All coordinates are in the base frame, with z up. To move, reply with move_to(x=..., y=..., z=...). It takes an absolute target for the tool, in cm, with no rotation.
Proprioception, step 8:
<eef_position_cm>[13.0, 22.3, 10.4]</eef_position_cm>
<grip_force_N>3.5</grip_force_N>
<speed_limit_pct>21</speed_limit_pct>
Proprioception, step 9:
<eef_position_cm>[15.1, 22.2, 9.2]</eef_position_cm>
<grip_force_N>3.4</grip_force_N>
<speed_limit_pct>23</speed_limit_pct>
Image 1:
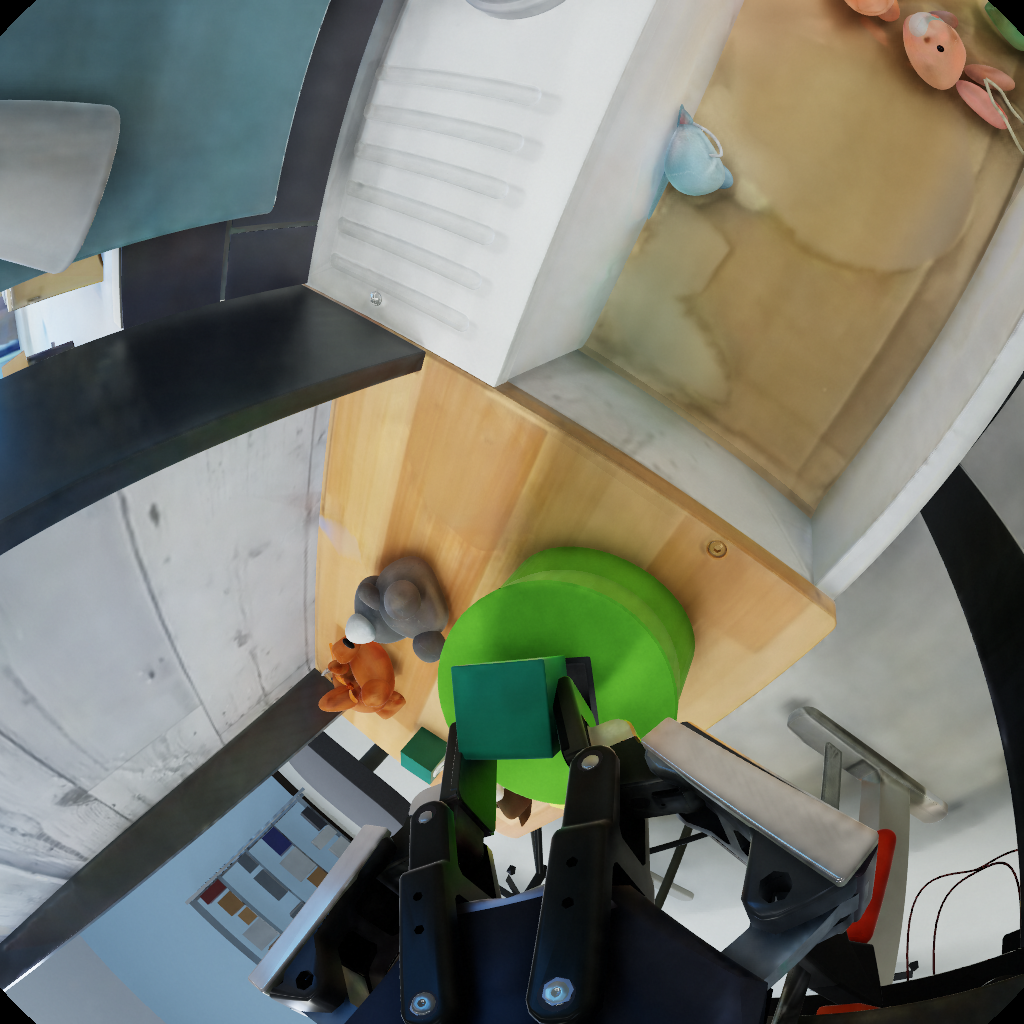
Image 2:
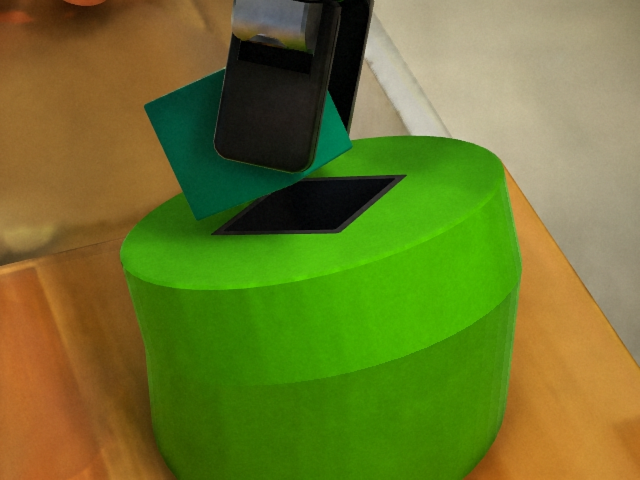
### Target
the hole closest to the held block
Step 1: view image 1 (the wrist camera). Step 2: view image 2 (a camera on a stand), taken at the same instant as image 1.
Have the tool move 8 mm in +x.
move_to(x=15.9, y=22.2, z=9.2)
